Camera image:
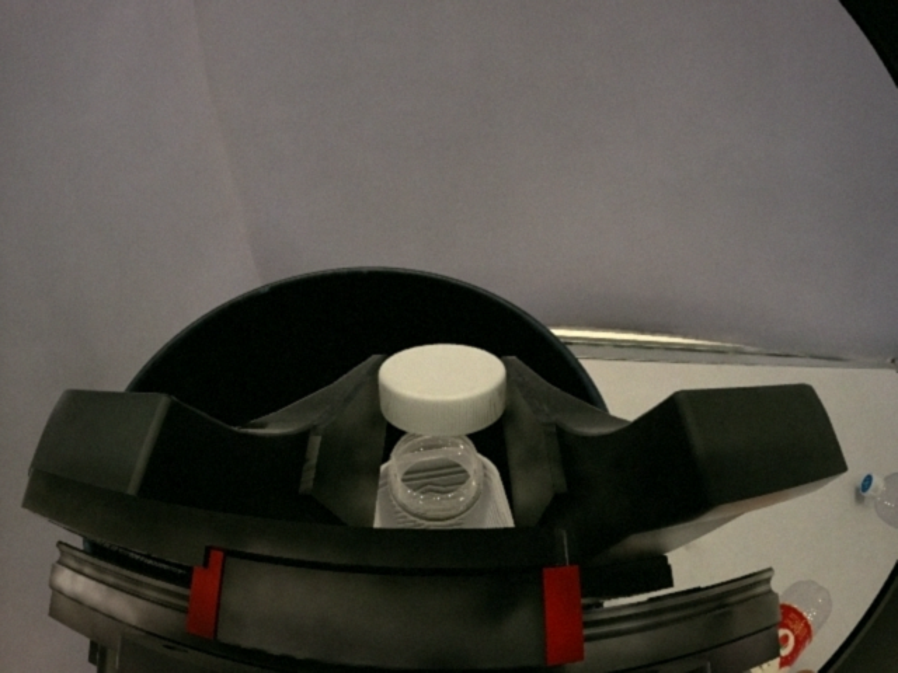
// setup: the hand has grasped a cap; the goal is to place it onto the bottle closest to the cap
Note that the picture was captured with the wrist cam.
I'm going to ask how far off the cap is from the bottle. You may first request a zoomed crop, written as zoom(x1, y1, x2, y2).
zoom(310, 270, 610, 570)
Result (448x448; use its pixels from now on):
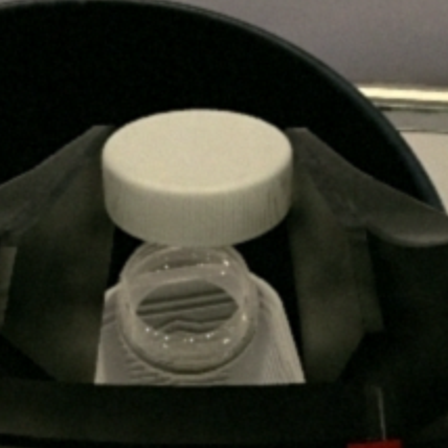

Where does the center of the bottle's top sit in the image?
(185, 282)

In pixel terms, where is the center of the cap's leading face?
(198, 196)

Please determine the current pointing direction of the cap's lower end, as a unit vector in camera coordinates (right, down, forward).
[0.01, 0.93, 0.36]

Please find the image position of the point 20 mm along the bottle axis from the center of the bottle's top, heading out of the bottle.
(182, 241)

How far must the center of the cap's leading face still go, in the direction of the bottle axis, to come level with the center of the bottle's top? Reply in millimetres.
40.1 mm

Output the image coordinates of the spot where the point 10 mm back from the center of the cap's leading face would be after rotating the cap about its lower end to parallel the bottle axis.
(197, 166)

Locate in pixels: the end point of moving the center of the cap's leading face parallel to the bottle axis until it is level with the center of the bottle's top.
(200, 287)

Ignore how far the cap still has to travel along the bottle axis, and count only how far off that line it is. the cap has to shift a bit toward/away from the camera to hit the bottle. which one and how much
away, 1.9 mm

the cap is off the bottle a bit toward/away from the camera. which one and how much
toward, 1.9 mm

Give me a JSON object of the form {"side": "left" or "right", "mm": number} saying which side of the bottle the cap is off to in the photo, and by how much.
{"side": "right", "mm": 3.9}

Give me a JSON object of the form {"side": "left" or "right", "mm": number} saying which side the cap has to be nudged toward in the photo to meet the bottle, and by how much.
{"side": "left", "mm": 3.9}

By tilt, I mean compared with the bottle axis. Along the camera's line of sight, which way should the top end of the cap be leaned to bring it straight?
Toward the camera

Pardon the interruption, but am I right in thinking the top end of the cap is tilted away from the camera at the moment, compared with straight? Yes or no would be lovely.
Yes
